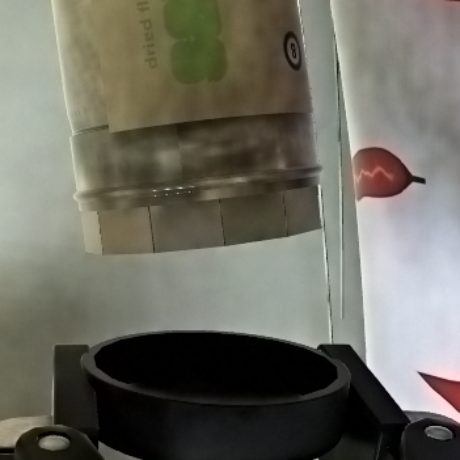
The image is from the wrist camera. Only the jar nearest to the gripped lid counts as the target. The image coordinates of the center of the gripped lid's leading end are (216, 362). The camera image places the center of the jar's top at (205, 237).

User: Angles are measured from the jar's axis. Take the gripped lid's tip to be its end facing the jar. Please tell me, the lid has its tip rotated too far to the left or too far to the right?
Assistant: Too far to the right.
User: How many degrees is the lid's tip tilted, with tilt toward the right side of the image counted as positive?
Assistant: 9°
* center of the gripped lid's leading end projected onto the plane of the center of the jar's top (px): (203, 238)
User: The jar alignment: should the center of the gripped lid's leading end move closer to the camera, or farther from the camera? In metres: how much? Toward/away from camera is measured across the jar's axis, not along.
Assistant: Unclear from this view: probably between 0.004 m closer and 0.008 m farther. A closer look or another angle would help.
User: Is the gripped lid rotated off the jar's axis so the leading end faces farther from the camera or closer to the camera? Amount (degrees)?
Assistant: closer, 3°
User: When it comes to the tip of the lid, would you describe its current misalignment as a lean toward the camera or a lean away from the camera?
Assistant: Toward
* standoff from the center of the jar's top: 0.023 m
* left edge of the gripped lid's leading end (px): (82, 354)
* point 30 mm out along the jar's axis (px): (221, 394)
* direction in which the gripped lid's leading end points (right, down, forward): [0.02, -0.98, -0.22]
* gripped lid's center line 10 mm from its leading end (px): (212, 412)
